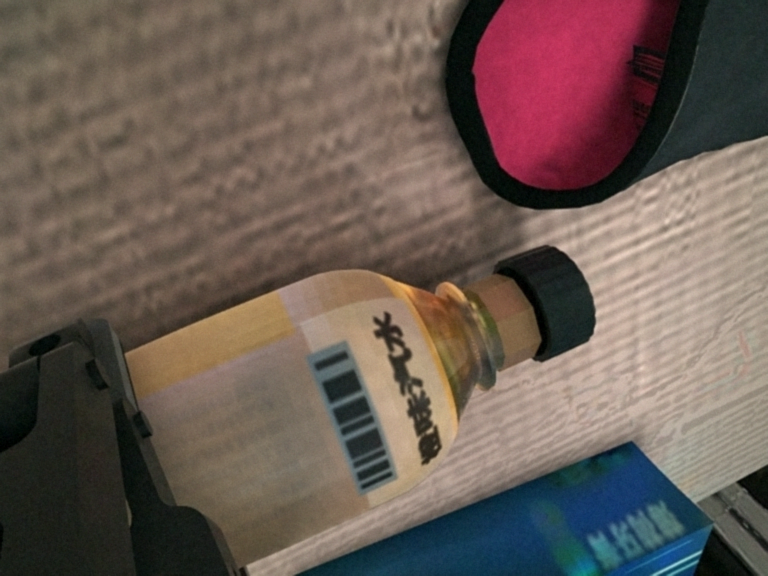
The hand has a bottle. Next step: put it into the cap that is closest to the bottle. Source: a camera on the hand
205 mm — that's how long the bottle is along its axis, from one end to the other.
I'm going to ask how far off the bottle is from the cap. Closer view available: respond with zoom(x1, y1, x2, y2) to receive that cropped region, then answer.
zoom(220, 136, 660, 576)
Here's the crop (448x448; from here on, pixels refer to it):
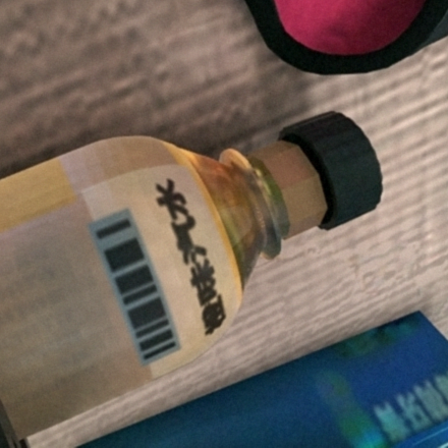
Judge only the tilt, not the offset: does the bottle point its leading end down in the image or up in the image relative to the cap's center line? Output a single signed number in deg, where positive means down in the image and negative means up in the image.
-1
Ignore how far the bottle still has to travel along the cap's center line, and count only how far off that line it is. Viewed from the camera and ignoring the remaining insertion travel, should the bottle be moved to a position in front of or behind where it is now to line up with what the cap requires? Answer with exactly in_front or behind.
in_front
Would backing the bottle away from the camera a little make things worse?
Yes
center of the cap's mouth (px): [305, 178]
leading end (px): [300, 181]
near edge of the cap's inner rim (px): [324, 170]
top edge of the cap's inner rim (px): [285, 133]
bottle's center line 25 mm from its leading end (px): [222, 215]
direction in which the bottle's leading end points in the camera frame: [0.91, -0.36, 0.21]
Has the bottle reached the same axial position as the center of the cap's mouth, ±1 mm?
yes
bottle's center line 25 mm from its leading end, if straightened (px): [221, 213]
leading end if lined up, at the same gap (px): [302, 179]
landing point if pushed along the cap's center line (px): [302, 180]
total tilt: 2°
